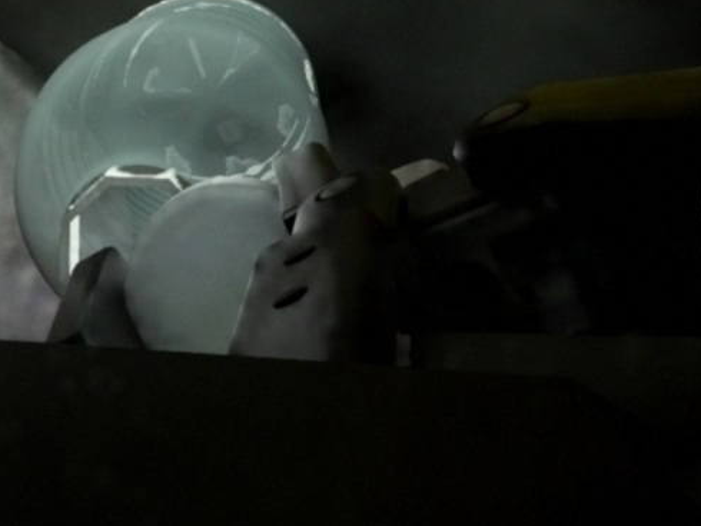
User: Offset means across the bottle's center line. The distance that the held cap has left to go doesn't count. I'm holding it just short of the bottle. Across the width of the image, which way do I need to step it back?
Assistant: To the left.
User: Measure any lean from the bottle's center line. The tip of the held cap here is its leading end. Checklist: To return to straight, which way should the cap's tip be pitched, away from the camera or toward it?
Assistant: The tip should be pitched 5° toward the camera.
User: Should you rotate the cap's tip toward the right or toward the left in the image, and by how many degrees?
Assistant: Toward the left, 4°
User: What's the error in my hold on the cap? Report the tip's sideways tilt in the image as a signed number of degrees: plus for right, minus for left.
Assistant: 4°
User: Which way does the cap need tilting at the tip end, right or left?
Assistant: Left
